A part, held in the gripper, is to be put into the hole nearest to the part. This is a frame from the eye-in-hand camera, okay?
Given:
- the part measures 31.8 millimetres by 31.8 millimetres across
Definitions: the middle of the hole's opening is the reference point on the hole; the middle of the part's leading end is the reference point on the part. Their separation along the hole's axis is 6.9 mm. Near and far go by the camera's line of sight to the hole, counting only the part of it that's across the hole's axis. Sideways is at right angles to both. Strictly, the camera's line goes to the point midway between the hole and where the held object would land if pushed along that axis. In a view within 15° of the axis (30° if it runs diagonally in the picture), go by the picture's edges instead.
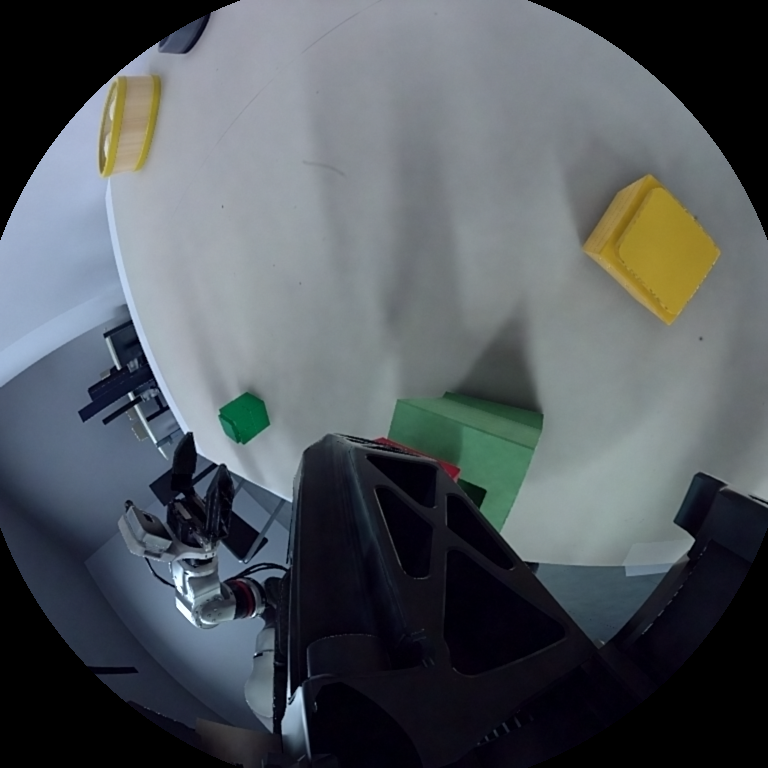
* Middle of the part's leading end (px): x=407, y=490
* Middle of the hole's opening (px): x=430, y=510
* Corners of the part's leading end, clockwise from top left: x=381, y=436, x=461, y=468, x=432, y=542, x=362, y=506
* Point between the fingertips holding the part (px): x=337, y=488
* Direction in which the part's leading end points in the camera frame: [0.48, 0.01, 0.88]
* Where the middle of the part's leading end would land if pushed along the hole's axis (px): x=416, y=485
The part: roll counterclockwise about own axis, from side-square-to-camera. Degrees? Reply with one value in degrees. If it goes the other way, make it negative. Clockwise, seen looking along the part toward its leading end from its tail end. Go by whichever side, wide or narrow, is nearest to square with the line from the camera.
31
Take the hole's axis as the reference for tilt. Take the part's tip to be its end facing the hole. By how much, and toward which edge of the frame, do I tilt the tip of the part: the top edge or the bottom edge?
5° toward the bottom edge
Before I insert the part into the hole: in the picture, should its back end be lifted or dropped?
Lifted
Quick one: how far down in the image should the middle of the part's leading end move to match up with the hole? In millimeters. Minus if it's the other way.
11.3
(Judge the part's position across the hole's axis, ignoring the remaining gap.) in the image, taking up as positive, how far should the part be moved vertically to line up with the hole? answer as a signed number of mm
-11.3 mm
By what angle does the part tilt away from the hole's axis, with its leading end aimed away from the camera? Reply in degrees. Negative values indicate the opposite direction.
4
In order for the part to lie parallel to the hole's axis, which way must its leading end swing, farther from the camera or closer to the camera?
Closer
